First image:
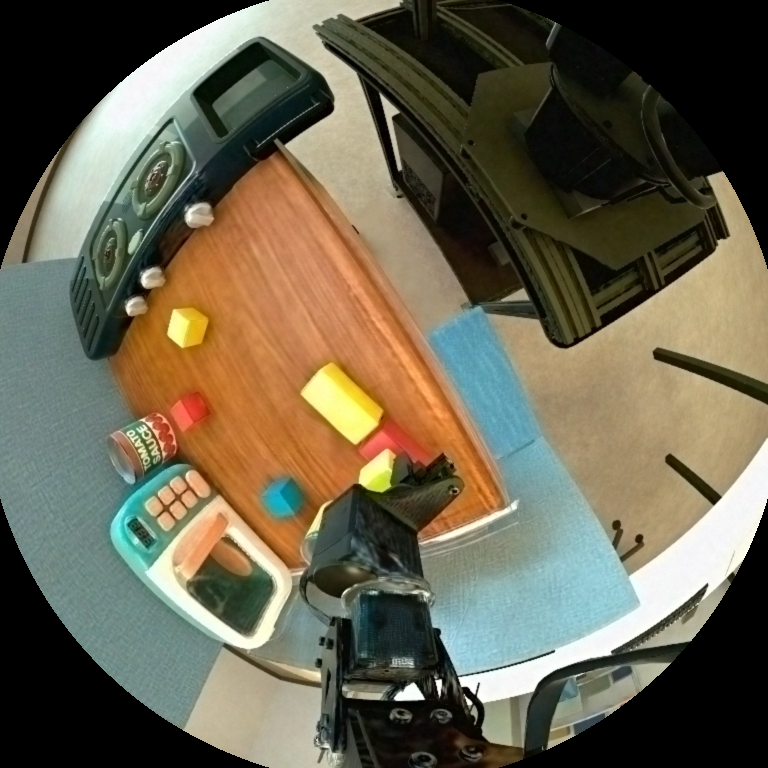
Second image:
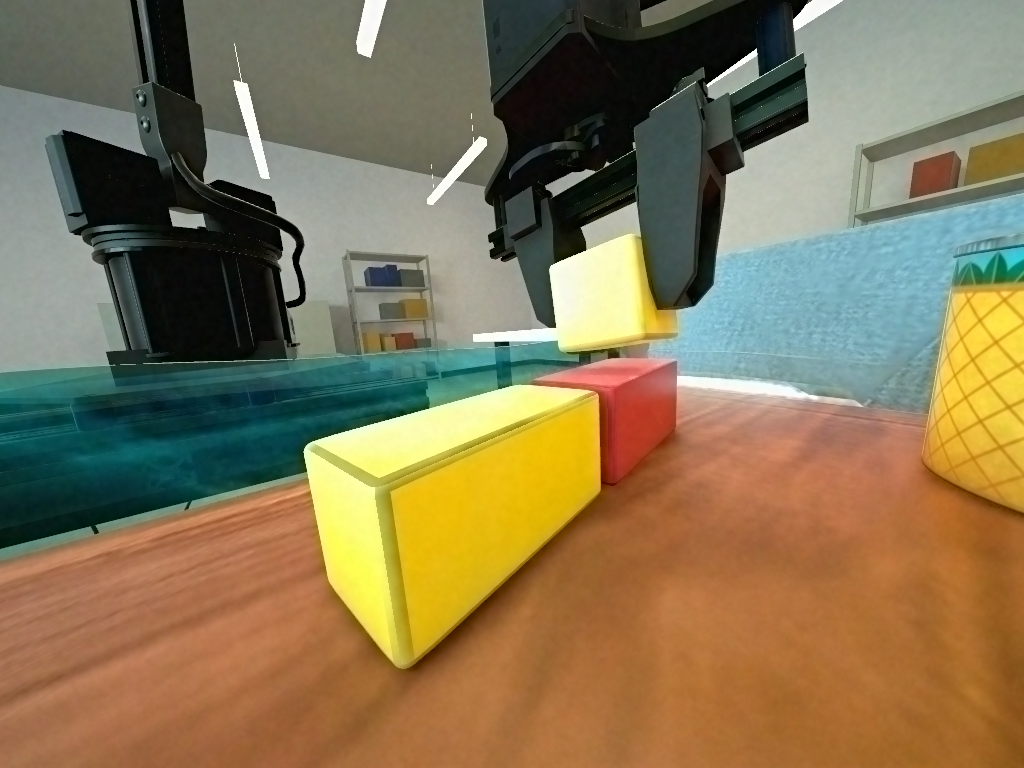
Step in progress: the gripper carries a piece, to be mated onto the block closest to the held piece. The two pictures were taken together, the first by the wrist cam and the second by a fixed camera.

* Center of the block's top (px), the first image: [397, 465]
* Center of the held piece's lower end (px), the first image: [386, 470]
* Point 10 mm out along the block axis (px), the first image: [396, 472]
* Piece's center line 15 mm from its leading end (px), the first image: [386, 481]
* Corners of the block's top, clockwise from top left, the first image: [356, 451], [381, 428], [437, 478], [411, 497]
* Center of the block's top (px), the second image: [611, 368]
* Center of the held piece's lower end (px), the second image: [618, 345]
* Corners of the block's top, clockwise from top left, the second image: [526, 380], [610, 357], [679, 358], [613, 386]
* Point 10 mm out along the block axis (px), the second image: [611, 340]
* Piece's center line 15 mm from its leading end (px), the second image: [613, 300]
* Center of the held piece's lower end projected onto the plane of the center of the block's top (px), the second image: [619, 370]
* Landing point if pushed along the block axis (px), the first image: [387, 464]
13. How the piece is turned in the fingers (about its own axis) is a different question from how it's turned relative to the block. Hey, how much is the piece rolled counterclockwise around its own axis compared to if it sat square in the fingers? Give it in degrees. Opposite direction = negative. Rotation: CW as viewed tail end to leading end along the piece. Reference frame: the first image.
-1
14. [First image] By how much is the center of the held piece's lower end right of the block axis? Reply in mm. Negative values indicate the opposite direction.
-7
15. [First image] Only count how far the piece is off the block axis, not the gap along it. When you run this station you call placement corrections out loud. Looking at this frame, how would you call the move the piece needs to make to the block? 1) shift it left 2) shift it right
2
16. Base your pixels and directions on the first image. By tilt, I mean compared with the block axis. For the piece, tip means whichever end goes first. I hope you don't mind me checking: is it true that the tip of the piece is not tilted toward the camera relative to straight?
Yes
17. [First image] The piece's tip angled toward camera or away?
away
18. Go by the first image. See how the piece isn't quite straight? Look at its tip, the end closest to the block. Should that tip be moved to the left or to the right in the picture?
Right
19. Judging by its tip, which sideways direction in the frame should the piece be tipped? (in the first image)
Right
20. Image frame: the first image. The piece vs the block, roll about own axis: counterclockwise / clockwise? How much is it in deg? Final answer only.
3° clockwise
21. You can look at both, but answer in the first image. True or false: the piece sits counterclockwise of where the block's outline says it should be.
False.
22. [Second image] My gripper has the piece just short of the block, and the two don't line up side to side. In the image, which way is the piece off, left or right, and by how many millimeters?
Right, 3 mm
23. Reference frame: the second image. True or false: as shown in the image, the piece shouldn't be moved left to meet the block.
False
